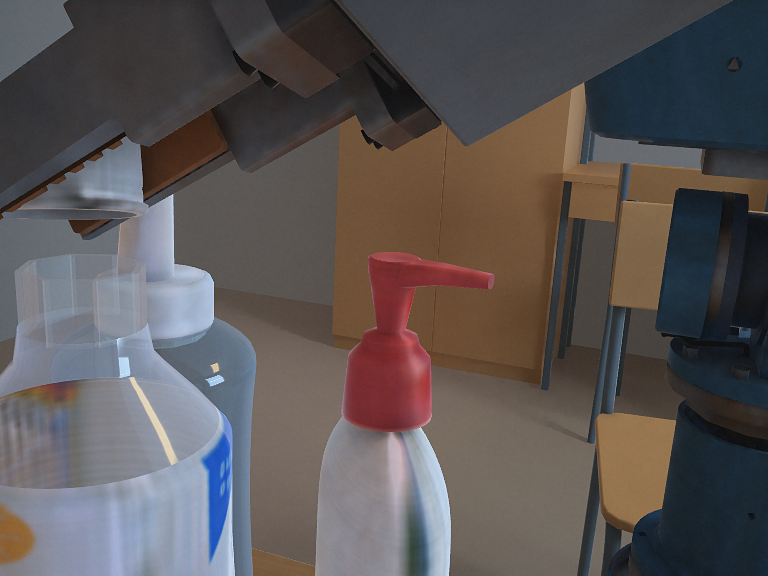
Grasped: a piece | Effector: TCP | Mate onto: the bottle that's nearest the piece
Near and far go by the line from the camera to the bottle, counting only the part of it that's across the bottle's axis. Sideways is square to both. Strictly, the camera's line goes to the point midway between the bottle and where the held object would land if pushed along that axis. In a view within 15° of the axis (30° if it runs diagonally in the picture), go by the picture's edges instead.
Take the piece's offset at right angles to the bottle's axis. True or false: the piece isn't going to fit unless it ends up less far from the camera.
False
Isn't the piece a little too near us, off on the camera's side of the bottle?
Yes
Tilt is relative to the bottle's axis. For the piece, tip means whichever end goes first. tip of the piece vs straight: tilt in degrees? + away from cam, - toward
-14°
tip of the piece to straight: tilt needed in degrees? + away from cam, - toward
+14°
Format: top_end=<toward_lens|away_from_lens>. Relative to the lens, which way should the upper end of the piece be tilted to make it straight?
top_end=toward_lens
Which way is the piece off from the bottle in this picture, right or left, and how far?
Left, 3 mm
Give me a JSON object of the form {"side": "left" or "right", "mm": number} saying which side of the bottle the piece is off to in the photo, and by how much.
{"side": "left", "mm": 3}
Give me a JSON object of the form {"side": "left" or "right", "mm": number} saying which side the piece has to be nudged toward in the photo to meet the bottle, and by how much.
{"side": "right", "mm": 3}
